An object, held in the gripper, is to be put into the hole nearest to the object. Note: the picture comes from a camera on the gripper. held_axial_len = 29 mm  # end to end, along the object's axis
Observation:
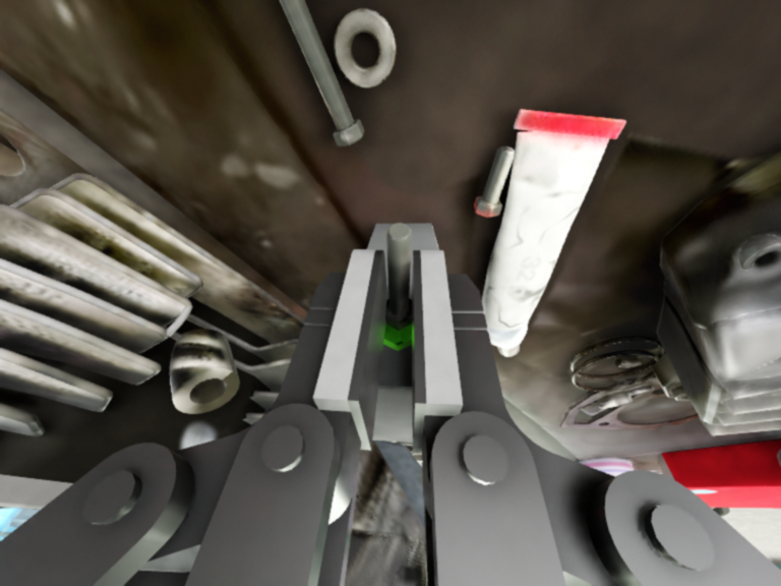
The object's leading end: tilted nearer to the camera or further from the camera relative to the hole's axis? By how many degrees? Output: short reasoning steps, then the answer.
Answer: If it were straight, the object would be seen about 38° from end-on
It's seen about 33° from end-on
Its rear end leans 38 - 33 = 5° nearer to the camera, so its leading end points further from the camera
So: 5° further
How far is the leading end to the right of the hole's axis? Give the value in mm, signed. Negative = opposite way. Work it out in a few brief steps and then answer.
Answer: Leading end at x=399, y=316, hole at x=398, y=324
Gap along the axis ≈ 0.9 mm
Pushed straight in, it lands at x=399, y=318
Its miss has a component of 0.4 px to the right
Scale that way ≈ 3.67 px/mm
Offset = 0.4 / 3.67 = 0.1 mm
So: 0.1
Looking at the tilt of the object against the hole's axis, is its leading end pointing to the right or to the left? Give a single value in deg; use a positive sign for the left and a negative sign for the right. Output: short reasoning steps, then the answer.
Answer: Leading end at x=399, y=316
20 mm back along its center line: x=397, y=266
If it were straight, that would be at x=397, y=261
The difference has a component of 0.6 px to the right
At about 4.51 px/mm, that's 0.6 / 4.51 = 0.1 mm
Its rear end leans asin(0.1 / 20) = 0° that way
So: 0
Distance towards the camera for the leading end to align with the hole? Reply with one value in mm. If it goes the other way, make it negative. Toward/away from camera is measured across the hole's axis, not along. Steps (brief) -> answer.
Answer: Leading end at x=399, y=316, hole at x=398, y=324
Gap along the axis ≈ 0.9 mm
Pushed straight in, it lands at x=399, y=318
Its miss has a component of 5.9 px further from the camera
Scale that way ≈ 2.94 px/mm
Offset = 5.9 / 2.94 = 2.0 mm
So: 2.0
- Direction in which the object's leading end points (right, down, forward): [0.04, 0.61, 0.79]
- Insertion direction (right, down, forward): [0.04, 0.68, 0.74]
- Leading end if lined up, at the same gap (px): x=398, y=322
